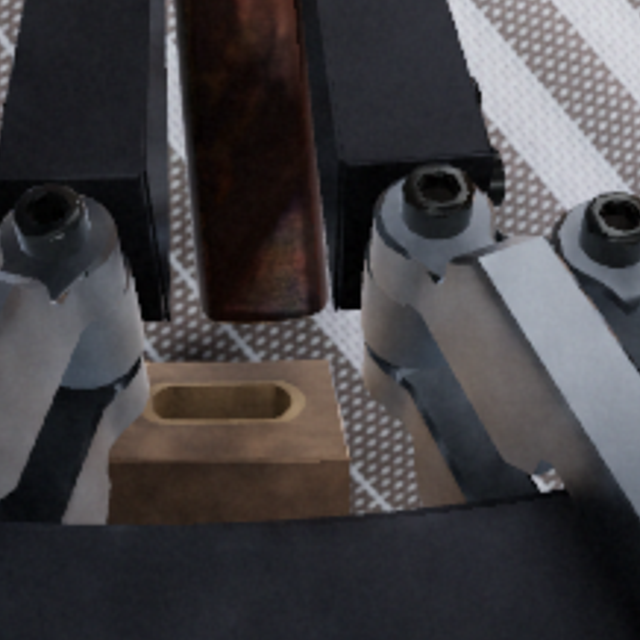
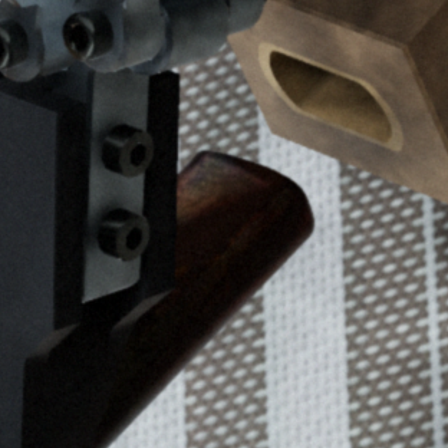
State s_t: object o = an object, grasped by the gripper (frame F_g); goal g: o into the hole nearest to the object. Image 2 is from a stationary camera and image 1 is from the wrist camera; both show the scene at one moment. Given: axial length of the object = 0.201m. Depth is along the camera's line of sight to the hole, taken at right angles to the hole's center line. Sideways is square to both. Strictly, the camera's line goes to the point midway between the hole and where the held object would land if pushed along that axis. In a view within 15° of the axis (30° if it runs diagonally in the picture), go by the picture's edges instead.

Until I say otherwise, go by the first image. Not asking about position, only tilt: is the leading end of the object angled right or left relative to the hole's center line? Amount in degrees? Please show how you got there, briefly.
Leading end at (265, 315)
30 mm back along its center line: (248, 111)
If it were straight, that would be at (261, 106)
The difference has a component of 12.7 px left
At about 7.56 px/mm, that's 12.7 / 7.56 = 1.7 mm
Its rear end leans asin(1.7 / 30) = 3° that way, so its leading end points right
So: right, 3 degrees
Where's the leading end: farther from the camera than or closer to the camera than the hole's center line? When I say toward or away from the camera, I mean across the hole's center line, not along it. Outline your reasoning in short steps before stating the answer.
The first image: leading end at (265, 315), hole at (221, 401)
The second image: leading end at (266, 181), hole at (330, 96)
Let g be the gap along the axis, d the offset away from the first image's camera, and s the offset to the right in the first image
s ≈ 6.4 mm
In the first image it looks 12.1 mm out along the axis: 0.89 g + 0.45 d - 0.01 s = 12.1
In the second image it looks 1.1 mm across the axis (right is positive): 0.69 d - 0.73 s = 1.1
Solving: g = 9.4 mm, d = 8.4 mm
So: farther
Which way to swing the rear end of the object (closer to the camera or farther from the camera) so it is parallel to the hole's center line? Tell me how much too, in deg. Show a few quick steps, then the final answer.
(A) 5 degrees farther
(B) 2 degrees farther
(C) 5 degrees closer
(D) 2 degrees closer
If it were straight, the object would be seen about 68° from end-on
It's seen about 63° from end-on
Its rear end leans 68 - 63 = 5° closer to the camera, so its leading end points farther from the camera
So: A
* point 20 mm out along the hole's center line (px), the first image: (216, 265)
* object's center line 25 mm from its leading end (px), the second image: (139, 316)
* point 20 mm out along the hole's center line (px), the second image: (226, 211)
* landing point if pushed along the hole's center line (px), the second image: (313, 129)
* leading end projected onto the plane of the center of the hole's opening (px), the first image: (266, 374)
